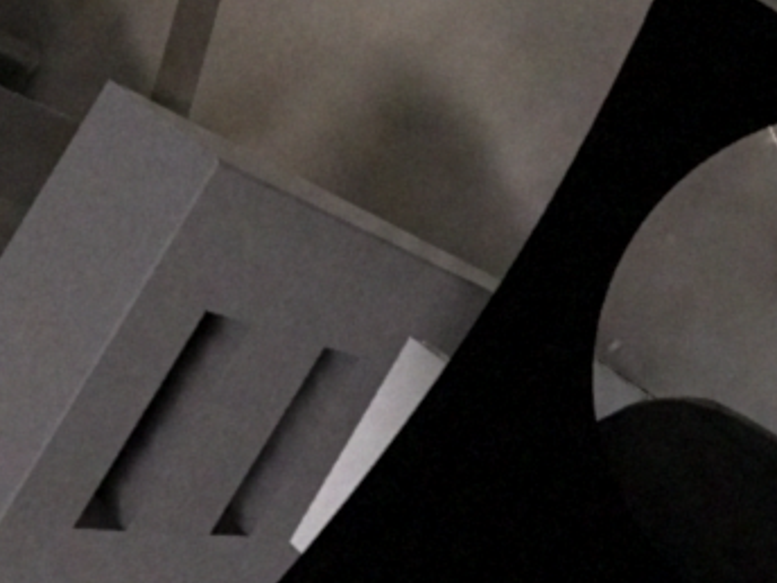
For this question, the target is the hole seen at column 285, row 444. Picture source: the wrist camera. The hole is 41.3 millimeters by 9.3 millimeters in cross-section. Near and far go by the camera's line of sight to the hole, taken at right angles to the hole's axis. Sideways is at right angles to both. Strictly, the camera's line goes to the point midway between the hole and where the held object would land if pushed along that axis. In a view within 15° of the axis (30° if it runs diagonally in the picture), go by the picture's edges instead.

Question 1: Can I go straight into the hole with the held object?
Not yet. Twist the held object 2° clockwise, as seen from its tail end. Move the held object 8 mm toward the bottom of the picture and 28 mm away from the viewer. Then slide it straight in.
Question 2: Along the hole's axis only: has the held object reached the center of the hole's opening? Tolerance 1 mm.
No
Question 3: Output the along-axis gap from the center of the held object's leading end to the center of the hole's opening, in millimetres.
34 mm
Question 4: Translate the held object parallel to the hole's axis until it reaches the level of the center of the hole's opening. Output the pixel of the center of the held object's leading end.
x=237, y=335
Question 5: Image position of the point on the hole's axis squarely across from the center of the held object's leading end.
x=396, y=546
